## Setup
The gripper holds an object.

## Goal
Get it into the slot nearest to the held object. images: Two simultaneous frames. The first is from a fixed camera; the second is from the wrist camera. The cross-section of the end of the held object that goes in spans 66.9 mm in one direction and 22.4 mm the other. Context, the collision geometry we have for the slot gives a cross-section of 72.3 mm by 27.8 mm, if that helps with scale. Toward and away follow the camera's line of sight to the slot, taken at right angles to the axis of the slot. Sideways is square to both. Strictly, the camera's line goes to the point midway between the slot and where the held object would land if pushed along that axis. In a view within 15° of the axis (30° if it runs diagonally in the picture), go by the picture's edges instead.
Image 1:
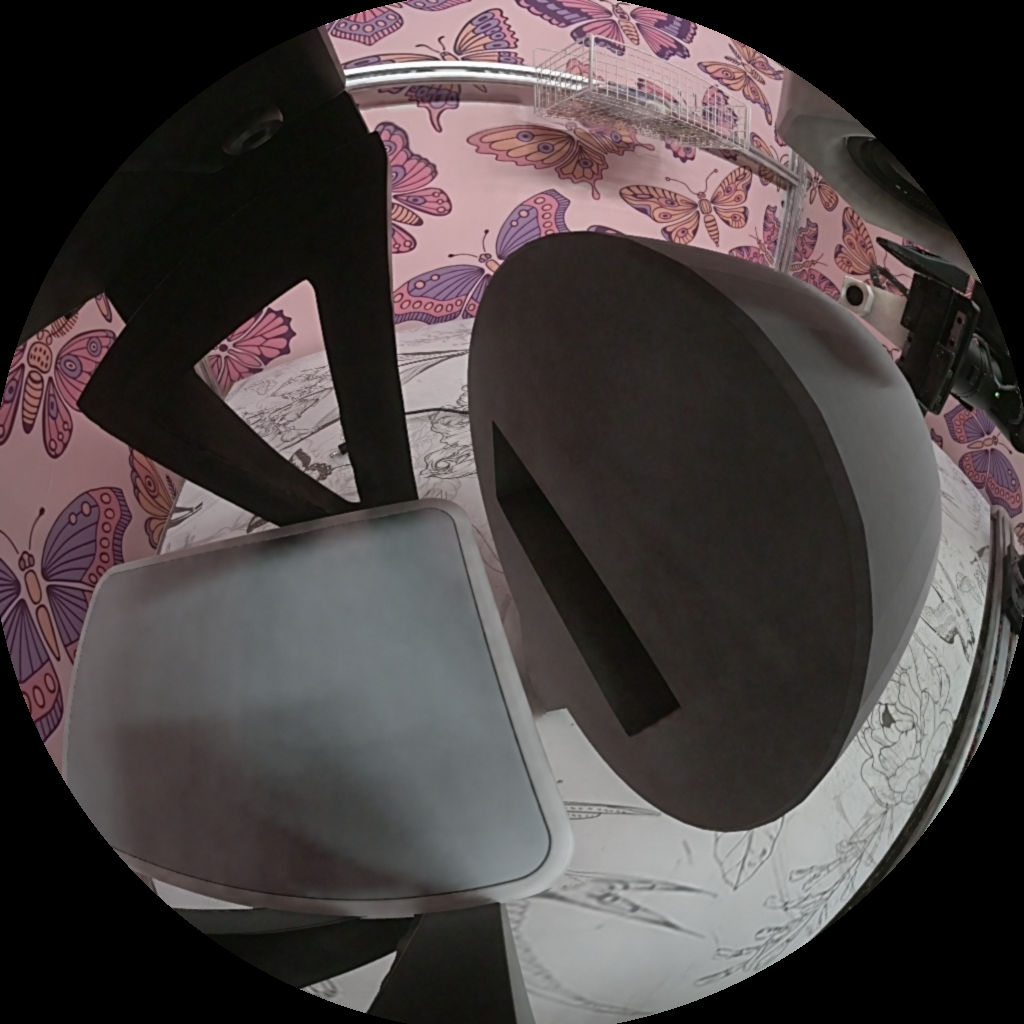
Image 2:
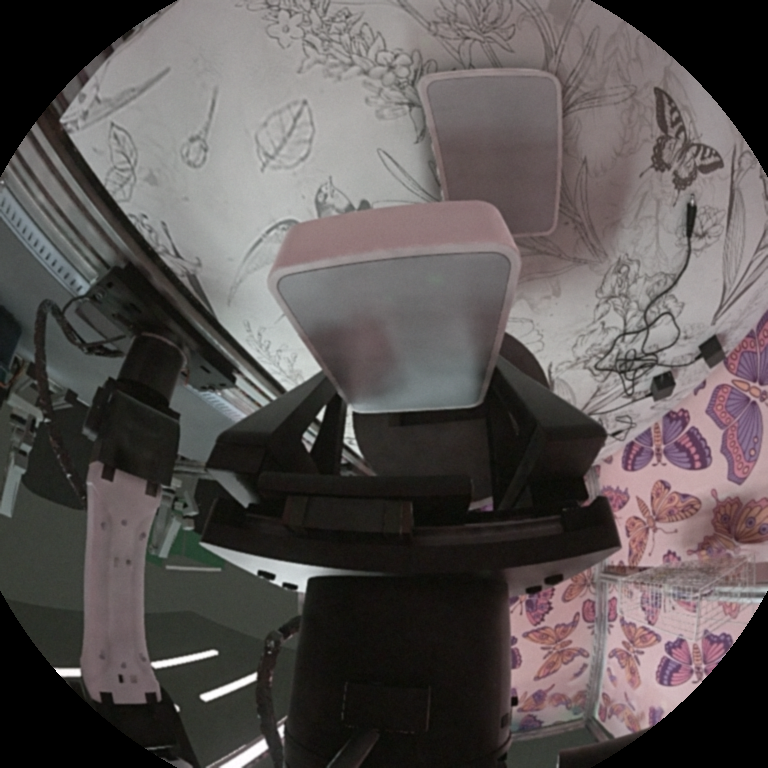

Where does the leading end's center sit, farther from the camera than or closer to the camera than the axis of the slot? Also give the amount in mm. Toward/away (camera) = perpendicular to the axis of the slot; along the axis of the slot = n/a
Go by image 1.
8.4 mm closer
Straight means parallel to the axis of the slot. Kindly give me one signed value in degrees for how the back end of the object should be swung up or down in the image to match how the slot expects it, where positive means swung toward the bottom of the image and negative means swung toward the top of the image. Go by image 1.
+7°
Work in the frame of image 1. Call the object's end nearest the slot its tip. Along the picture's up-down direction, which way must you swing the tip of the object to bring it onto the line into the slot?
Upward
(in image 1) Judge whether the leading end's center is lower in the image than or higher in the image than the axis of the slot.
Lower
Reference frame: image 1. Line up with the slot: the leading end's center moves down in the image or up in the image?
Up
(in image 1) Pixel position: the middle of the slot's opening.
(557, 569)
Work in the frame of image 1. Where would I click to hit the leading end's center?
(509, 673)
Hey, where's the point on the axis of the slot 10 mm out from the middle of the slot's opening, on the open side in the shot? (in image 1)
(512, 586)
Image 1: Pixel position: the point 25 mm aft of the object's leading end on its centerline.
(362, 702)
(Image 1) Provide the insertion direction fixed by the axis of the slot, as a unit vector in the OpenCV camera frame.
[0.92, -0.29, 0.26]
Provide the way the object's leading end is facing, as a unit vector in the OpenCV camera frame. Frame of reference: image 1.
[0.96, -0.18, 0.22]
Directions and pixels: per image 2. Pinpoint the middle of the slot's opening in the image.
(450, 399)
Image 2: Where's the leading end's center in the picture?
(416, 391)
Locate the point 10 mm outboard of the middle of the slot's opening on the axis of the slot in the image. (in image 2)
(448, 391)
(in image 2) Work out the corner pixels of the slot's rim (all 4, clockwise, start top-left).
(389, 384), (508, 371), (516, 414), (388, 427)
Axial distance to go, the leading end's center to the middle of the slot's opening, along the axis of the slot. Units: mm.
17.6 mm
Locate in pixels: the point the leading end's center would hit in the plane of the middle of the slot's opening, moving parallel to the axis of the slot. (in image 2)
(421, 405)
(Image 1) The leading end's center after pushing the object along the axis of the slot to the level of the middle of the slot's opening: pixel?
(601, 633)
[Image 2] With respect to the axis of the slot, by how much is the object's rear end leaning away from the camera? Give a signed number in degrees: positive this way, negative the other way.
-4
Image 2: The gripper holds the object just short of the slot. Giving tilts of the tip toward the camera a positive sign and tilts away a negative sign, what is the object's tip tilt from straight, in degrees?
-4°
